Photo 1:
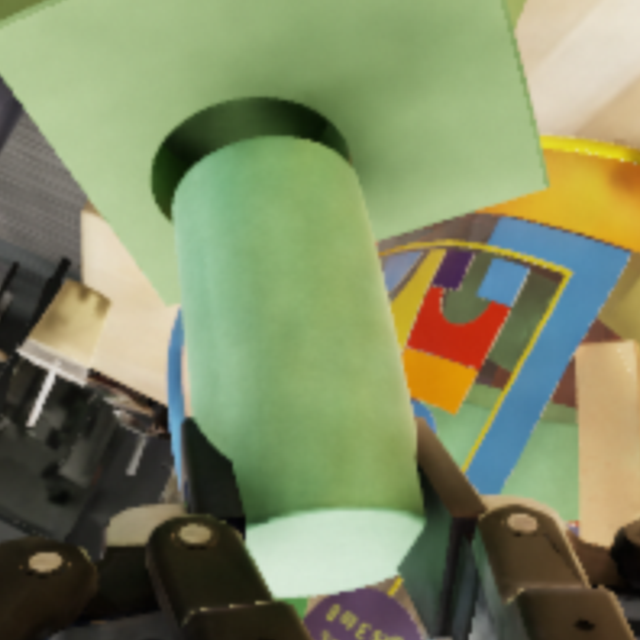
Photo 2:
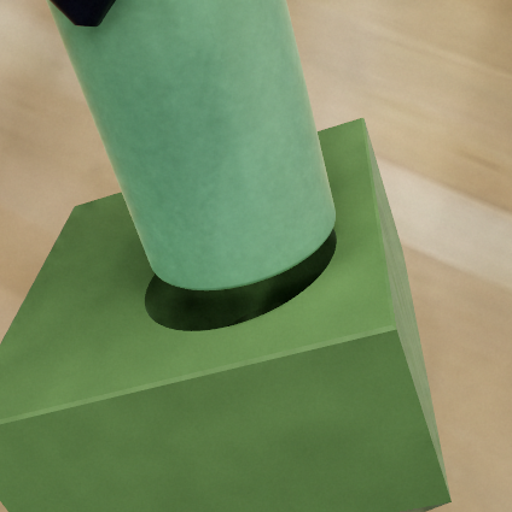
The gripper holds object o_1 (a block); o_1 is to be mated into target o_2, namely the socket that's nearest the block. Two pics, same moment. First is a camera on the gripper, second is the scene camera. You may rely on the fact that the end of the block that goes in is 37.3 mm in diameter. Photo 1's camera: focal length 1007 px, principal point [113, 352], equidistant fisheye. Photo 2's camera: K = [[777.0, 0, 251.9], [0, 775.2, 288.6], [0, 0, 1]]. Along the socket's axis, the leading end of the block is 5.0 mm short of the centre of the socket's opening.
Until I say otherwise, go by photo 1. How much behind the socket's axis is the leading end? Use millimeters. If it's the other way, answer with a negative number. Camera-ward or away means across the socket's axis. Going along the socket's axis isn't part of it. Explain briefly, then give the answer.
Photo 1: leading end at [266, 201], socket at [251, 178]
Photo 2: leading end at [242, 237], socket at [238, 265]
Let g be the gap along the axis, d the offset away from photo 1's camera, and s the offset to the right in photo 1
s ≈ 2.2 mm
In photo 1 it looks 5.0 mm out along the axis: 0.67 g + 0.74 d - 0.01 s = 5.0
In photo 2 it looks 4.8 mm out along the axis: 0.88 g - 0.25 d + 0.41 s = 4.8
Solving: g = 5.1 mm, d = 2.2 mm
Answer: 2.2
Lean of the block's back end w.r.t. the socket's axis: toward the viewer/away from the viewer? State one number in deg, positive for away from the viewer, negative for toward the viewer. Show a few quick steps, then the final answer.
If it were straight, the block would be seen about 44° from end-on
It's seen about 49° from end-on
Its back end leans 49 - 44 = 5° away from the viewer, so its leading end points toward the viewer
Answer: 5
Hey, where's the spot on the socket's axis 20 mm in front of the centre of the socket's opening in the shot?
[261, 251]
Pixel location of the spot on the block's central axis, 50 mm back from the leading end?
[299, 427]
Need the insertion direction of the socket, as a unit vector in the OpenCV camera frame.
[0.01, -0.79, 0.62]
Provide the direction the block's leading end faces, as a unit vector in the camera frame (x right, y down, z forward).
[-0.02, -0.83, 0.55]
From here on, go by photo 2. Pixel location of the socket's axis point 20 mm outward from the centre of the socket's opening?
[200, 178]
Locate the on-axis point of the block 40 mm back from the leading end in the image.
[179, 36]
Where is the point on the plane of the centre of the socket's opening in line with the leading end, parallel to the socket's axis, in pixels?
[251, 258]
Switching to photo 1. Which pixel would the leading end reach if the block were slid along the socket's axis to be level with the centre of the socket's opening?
[264, 184]
